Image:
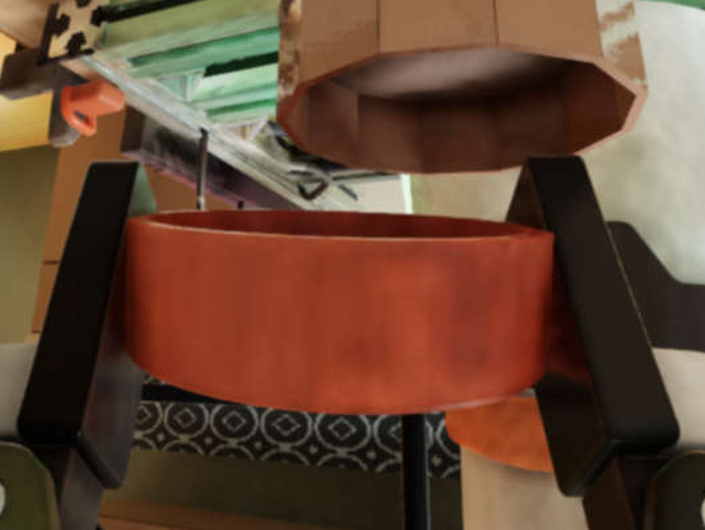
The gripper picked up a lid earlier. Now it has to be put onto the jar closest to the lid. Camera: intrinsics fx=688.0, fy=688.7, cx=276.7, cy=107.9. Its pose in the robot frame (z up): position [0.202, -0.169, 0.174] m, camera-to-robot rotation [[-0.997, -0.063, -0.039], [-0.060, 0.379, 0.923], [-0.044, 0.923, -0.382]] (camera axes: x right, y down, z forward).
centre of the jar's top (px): (451, 125)
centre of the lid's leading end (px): (334, 219)
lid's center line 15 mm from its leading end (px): (333, 330)
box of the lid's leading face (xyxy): [127, 208, 554, 240]
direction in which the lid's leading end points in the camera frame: [0.02, -1.00, 0.09]
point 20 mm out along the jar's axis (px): (459, 266)
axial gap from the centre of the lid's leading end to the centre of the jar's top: 13.9 mm
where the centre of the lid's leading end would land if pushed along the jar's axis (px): (335, 126)
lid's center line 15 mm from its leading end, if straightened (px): (333, 332)
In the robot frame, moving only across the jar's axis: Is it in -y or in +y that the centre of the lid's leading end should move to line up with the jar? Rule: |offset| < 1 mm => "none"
-y
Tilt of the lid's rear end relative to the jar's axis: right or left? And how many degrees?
left, 2°
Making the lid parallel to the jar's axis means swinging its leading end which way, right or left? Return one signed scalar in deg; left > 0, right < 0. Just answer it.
2
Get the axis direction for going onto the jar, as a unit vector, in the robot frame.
[0.00, 0.00, -1.00]
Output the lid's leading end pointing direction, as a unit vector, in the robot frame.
[0.04, -0.29, -0.96]
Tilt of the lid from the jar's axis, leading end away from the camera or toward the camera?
toward
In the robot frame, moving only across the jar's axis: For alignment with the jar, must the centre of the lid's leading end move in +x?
no
